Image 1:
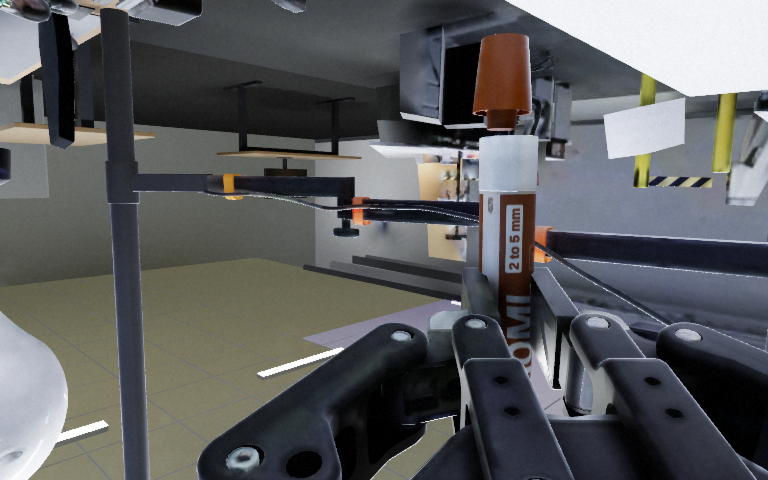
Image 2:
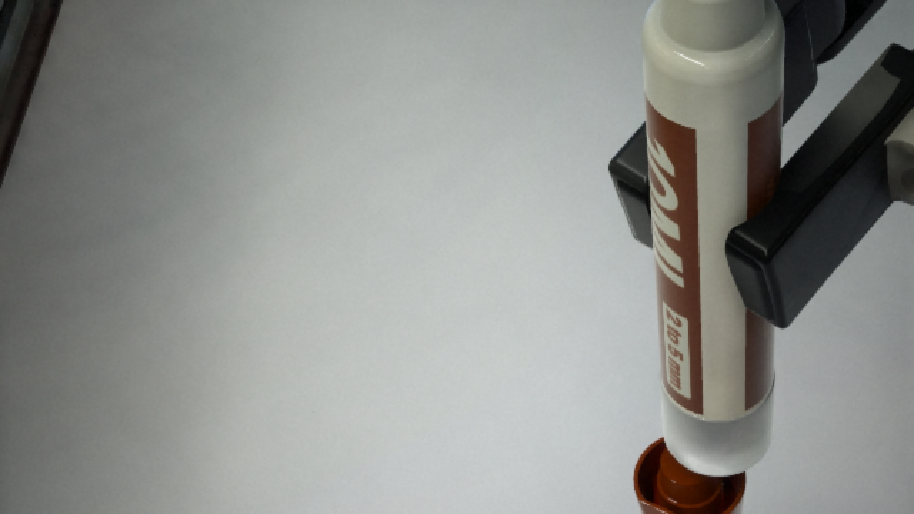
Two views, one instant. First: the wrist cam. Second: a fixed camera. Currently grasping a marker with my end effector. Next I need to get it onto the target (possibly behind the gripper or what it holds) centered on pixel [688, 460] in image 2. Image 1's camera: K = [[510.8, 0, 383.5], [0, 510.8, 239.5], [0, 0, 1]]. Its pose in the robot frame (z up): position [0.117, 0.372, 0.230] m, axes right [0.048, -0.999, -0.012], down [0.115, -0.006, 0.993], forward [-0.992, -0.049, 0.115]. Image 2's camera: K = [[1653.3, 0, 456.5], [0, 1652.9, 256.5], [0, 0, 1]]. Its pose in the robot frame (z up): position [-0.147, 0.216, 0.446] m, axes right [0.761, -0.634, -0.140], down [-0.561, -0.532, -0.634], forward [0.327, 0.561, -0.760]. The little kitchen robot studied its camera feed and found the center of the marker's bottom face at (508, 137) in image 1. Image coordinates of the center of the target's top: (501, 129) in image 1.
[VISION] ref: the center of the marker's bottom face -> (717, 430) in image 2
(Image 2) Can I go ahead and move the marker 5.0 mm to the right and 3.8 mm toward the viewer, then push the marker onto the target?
Not yet. That move goes the wrong way. Shift the marker 5.0 mm to the left and 3.8 mm toward the viewer. Then push it straight on.
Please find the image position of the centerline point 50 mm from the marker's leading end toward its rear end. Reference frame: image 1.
(505, 294)
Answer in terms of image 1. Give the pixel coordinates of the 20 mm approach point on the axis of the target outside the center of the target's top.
(498, 191)
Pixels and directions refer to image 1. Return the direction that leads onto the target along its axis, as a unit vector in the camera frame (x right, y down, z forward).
[0.01, -0.99, -0.11]
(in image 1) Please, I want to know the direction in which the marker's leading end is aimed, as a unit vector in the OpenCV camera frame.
[-0.01, -0.99, -0.12]
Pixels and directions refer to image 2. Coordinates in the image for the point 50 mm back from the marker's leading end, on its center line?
(715, 237)
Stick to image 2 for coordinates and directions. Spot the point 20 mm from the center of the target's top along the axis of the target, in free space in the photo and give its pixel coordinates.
(684, 391)
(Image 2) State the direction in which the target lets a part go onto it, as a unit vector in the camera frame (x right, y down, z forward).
[0.14, 0.63, 0.76]
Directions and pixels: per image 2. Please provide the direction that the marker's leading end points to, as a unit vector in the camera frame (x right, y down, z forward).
[0.13, 0.62, 0.77]
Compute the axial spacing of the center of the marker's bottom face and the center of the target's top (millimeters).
3.0 mm
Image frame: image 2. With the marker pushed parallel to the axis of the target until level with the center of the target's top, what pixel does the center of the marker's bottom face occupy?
(718, 440)
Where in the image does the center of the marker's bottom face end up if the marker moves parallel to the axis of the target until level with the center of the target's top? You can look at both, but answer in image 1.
(508, 127)
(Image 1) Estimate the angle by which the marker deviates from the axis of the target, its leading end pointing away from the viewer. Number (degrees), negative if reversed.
-0.4
